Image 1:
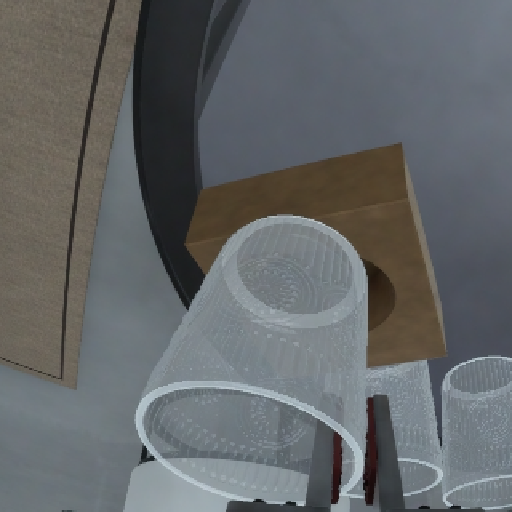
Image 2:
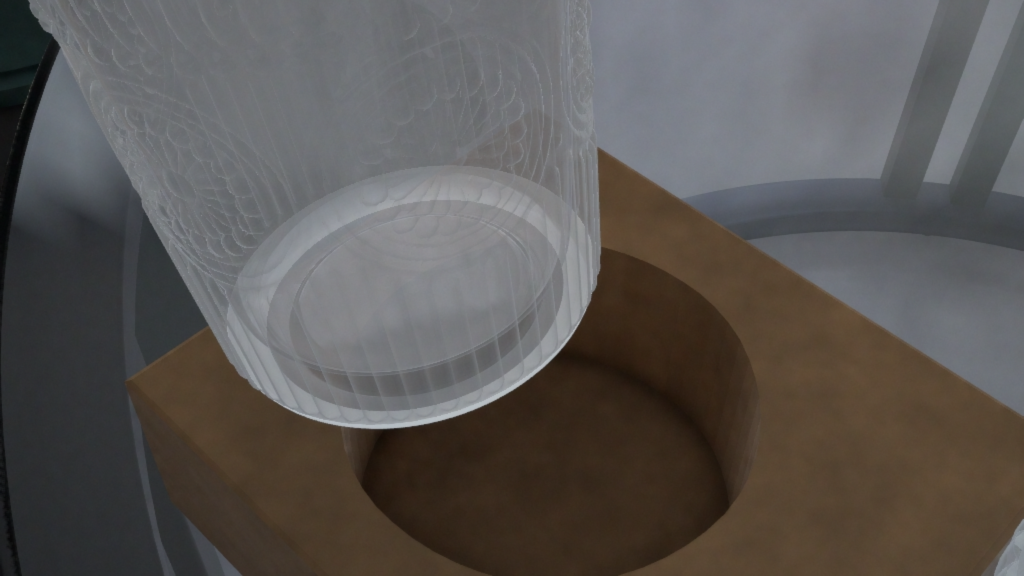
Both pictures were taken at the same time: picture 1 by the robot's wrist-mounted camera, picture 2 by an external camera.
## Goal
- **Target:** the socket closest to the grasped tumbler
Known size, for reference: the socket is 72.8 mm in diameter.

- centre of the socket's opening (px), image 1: (323, 300)
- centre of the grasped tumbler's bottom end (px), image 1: (294, 271)
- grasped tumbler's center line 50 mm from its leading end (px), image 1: (272, 353)
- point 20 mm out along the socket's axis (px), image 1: (321, 332)
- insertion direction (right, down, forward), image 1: [0.04, -0.73, 0.68]
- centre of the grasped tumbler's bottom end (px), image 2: (413, 296)
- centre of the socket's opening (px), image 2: (549, 391)
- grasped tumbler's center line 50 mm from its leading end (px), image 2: (348, 59)
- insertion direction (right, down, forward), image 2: [-0.01, 0.66, 0.75]
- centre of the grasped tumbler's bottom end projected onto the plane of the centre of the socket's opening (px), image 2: (415, 314)
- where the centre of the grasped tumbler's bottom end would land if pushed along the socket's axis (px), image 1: (294, 263)
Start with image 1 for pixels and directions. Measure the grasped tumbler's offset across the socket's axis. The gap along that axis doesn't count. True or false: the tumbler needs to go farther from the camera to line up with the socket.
True
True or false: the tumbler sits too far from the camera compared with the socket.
False
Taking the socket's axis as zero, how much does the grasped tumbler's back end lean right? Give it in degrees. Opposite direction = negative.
-6
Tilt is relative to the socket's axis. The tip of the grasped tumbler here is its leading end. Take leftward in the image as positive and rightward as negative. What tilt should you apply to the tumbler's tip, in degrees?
6°
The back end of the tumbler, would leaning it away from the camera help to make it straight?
Yes
